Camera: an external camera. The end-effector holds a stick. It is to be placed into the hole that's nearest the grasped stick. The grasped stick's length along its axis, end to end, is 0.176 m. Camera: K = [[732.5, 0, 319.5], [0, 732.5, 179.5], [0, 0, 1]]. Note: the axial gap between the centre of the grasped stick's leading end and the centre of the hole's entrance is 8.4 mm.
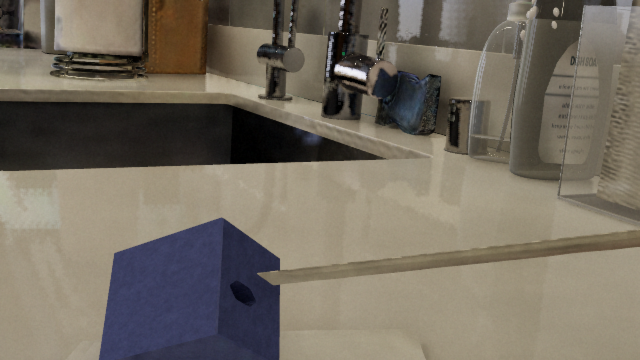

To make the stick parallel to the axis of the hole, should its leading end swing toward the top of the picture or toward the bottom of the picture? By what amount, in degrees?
8° down
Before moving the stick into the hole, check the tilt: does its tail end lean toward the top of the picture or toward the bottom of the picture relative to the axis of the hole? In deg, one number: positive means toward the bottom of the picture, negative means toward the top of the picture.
+8
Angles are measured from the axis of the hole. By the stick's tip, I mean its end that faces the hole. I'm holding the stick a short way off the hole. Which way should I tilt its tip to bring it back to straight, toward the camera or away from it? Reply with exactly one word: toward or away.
toward
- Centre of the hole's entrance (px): (243,293)
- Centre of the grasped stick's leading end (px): (265,279)
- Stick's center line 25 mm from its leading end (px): (346,270)
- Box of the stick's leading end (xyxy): [257, 273, 273, 285]
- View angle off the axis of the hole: 58°
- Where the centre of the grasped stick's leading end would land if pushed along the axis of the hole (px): (240,286)
